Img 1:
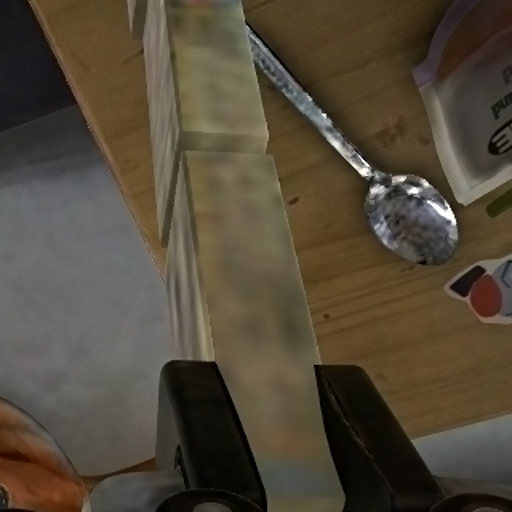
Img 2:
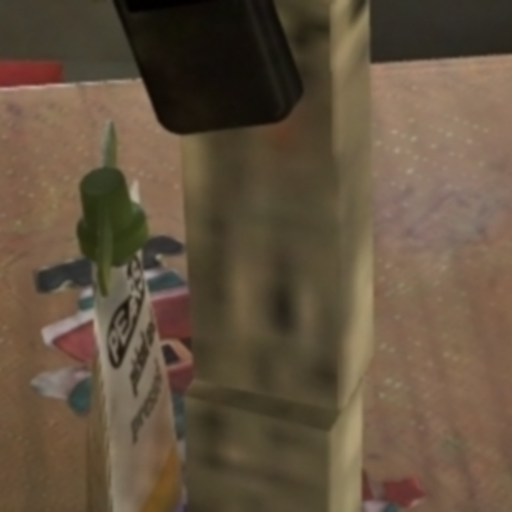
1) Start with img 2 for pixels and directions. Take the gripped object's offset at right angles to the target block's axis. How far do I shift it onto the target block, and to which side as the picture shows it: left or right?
1.7 mm to the left

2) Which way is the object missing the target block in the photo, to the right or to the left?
It's missing it to the right.

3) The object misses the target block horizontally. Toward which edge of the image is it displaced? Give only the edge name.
right
